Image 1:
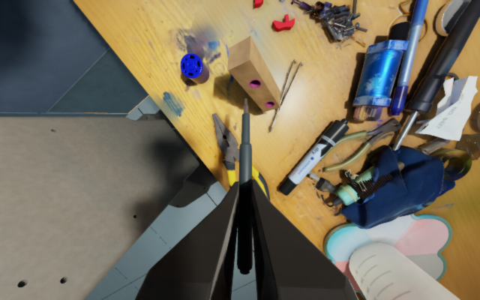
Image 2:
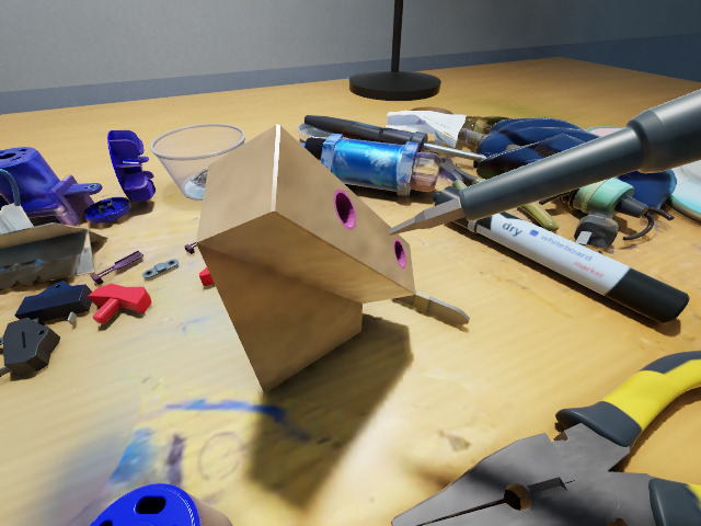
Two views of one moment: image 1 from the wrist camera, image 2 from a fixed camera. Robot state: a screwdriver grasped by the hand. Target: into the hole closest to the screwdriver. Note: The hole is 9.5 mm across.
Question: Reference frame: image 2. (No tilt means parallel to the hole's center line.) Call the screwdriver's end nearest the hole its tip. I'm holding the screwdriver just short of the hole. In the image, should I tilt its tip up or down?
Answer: Up
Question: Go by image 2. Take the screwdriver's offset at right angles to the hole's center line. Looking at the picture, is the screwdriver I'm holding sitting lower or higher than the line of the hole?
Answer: lower
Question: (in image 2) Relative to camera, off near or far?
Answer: Near
